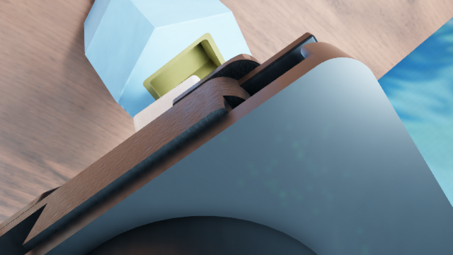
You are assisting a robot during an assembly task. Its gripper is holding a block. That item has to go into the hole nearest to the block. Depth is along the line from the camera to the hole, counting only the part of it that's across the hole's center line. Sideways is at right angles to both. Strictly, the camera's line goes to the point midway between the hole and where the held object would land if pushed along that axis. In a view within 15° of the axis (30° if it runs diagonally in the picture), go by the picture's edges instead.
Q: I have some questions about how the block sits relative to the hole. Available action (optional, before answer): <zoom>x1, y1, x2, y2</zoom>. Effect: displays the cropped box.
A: <zoom>10, 0, 260, 250</zoom>
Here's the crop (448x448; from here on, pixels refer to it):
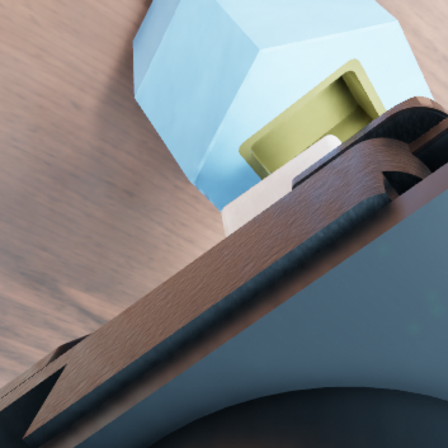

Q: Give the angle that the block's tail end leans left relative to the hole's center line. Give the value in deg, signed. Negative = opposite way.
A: 11

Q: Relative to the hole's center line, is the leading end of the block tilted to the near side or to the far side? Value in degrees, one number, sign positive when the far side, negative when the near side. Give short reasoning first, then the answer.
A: Leading end at (313,211)
10 mm back along its center line: (322,238)
If it were straight, that would be at (335,239)
The difference has a component of 6.4 px to the near side
At about 2.82 px/mm, that's 6.4 / 2.82 = 2.3 mm
Its tail end leans asin(2.3 / 10) = 13° that way, so its leading end points to the far side
=> 13

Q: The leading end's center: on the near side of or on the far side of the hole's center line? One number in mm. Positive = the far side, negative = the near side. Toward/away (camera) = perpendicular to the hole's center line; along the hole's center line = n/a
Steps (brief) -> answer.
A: Leading end at (313,211), hole at (325,145)
Gap along the axis ≈ 21.9 mm
Pushed straight in, it lands at (270,156)
Its miss has a component of 26.5 px to the near side
Scale that way ≈ 2.84 px/mm
Offset = 26.5 / 2.84 = 9.3 mm
=> -9.3

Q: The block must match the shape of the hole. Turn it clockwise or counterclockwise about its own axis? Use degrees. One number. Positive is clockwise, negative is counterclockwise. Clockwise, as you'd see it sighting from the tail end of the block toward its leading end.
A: 6

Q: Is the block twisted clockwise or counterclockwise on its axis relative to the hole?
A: counterclockwise
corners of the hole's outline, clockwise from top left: (247,148), (351,67), (394,142), (302,214)
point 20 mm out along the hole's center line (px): (366,191)
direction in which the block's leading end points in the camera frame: [-0.27, -0.61, 0.74]
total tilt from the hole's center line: 17°
